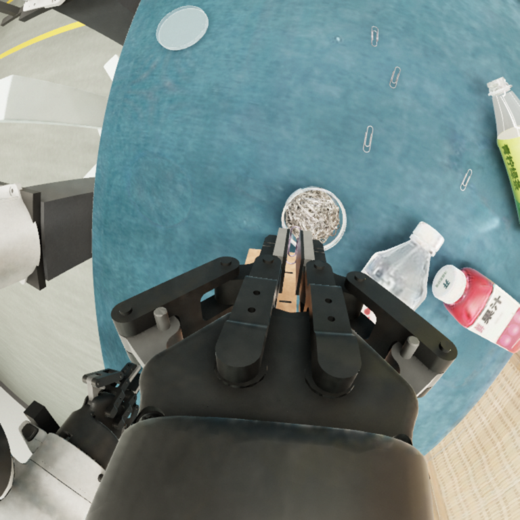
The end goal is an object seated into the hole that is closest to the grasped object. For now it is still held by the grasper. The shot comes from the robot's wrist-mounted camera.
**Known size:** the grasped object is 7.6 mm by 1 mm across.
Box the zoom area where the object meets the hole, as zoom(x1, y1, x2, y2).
zoom(230, 190, 350, 310)
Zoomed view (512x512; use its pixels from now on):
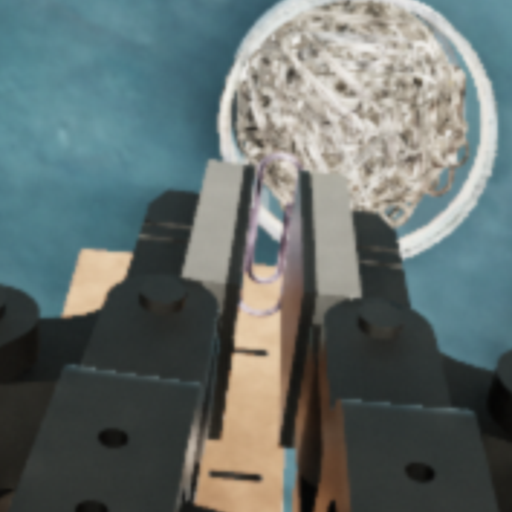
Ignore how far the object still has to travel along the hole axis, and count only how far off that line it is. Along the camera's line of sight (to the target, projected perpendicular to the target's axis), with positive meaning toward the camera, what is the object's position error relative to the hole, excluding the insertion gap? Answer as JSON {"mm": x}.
{"mm": -5}
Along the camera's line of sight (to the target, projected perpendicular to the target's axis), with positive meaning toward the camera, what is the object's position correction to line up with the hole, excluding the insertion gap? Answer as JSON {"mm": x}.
{"mm": 5}
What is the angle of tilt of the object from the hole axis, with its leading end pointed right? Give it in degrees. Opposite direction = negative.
-1
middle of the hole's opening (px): (235, 476)
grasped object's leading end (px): (257, 316)
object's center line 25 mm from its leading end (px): (276, 176)
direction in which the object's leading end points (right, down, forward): [-0.04, 0.80, 0.60]
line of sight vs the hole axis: 45°
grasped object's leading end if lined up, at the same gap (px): (252, 335)
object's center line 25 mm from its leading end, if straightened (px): (273, 174)
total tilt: 1°
